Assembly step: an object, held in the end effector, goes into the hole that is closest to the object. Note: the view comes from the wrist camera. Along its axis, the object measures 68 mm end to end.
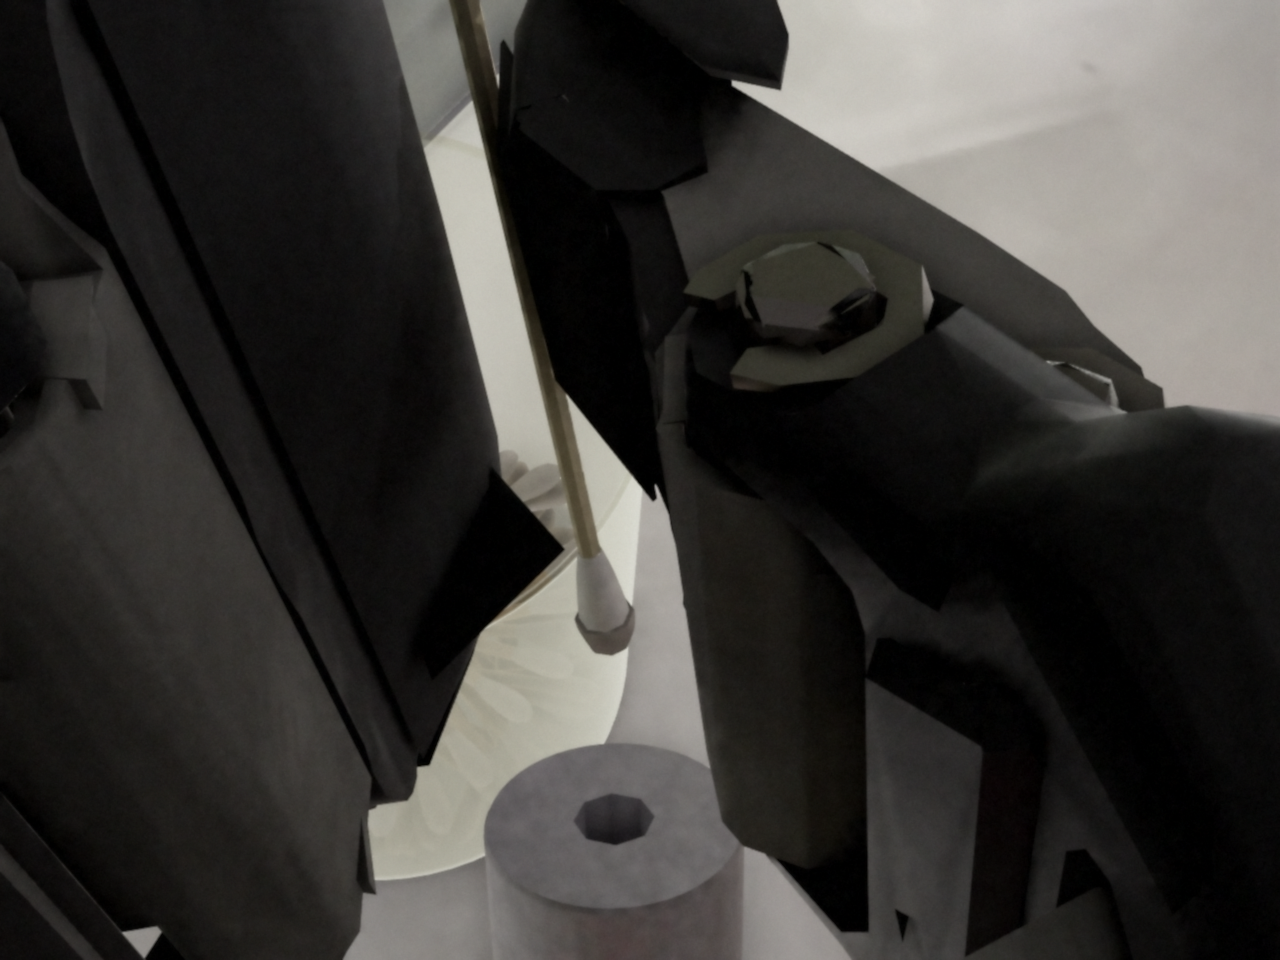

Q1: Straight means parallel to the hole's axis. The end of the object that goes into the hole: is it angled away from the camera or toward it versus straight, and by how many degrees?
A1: Away from the camera, 15.4°
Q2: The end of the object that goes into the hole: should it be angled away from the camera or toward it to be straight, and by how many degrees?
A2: Toward the camera, 15.4°
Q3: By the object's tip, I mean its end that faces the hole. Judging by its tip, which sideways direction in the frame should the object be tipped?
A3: Left
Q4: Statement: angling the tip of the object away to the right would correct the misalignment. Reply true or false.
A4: false
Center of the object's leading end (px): (611, 647)
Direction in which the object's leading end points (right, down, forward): [0.14, 0.76, 0.64]
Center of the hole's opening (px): (614, 818)
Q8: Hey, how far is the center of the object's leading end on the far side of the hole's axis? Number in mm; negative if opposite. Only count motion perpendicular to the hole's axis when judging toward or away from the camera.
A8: -4.2
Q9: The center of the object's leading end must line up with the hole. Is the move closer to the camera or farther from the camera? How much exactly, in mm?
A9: Farther, 4.2 mm
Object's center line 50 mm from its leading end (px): (507, 186)
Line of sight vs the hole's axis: 51.5 deg
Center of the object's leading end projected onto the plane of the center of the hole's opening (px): (617, 844)
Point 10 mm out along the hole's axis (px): (611, 741)
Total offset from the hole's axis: 4.2 mm
